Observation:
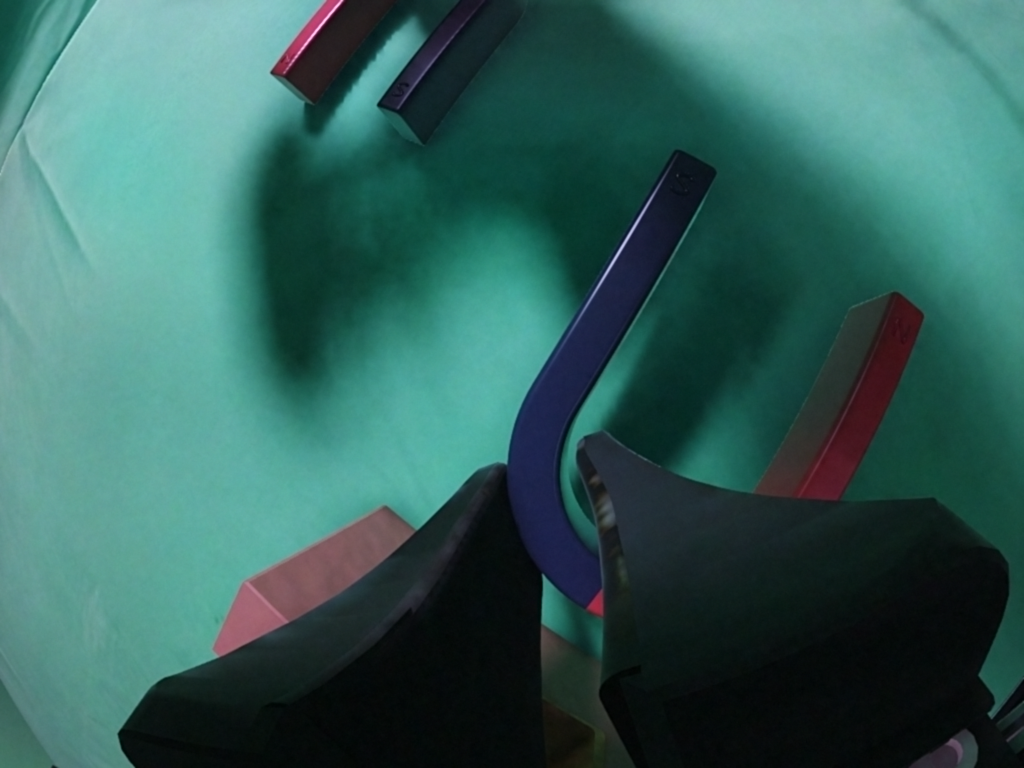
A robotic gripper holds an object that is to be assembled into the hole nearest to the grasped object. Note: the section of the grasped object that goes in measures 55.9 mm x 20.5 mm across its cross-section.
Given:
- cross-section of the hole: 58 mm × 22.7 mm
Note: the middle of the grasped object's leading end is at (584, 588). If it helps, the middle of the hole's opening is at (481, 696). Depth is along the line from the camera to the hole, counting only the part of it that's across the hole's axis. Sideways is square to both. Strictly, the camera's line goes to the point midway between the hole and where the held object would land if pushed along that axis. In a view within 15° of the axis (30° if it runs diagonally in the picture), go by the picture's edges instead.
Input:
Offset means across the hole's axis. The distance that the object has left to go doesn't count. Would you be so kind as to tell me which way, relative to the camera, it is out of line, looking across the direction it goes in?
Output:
Away from the camera
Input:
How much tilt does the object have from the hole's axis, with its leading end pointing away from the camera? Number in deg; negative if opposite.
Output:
-1
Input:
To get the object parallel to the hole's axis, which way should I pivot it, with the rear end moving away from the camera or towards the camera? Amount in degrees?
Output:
1° towards
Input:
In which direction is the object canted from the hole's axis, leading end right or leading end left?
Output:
Right
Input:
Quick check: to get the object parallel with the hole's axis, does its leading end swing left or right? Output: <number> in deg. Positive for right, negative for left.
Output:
-4
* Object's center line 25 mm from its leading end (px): (658, 484)
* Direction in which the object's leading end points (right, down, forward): [-0.52, 0.85, 0.07]
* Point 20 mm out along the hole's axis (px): (541, 637)
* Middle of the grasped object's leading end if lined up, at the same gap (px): (573, 602)
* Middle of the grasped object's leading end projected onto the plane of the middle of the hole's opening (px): (498, 679)
